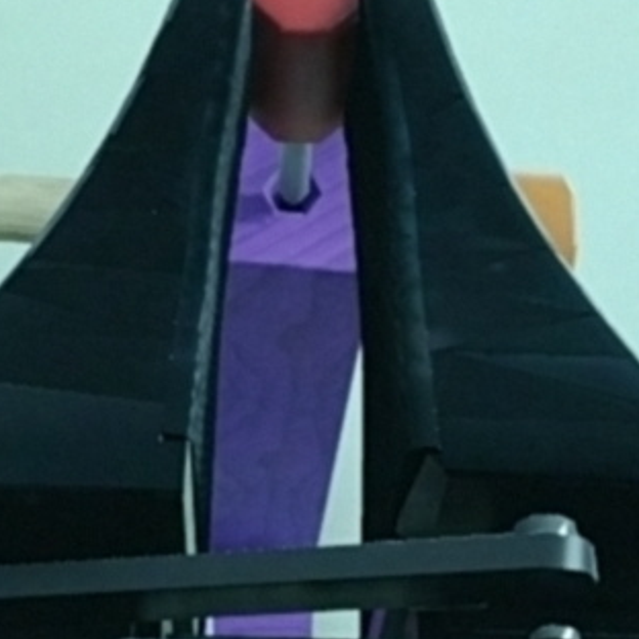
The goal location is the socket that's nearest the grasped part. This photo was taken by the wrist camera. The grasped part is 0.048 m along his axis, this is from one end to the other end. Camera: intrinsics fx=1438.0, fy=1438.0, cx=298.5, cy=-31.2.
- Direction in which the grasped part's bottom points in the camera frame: [-0.03, 0.62, 0.79]
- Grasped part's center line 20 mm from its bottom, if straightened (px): (298, 127)
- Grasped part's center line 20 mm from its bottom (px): (297, 119)
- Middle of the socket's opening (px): (291, 191)

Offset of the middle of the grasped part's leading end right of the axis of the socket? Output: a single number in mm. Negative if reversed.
0.3
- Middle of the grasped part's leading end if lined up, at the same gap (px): (291, 185)

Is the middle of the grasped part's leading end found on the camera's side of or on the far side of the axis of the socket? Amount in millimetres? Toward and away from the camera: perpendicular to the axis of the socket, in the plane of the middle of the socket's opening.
1.8 mm to the camera's side

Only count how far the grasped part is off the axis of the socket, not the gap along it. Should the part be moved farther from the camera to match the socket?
Yes
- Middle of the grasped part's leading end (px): (293, 197)

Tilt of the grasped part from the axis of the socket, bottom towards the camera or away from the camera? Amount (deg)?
3° towards
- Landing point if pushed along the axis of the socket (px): (292, 203)
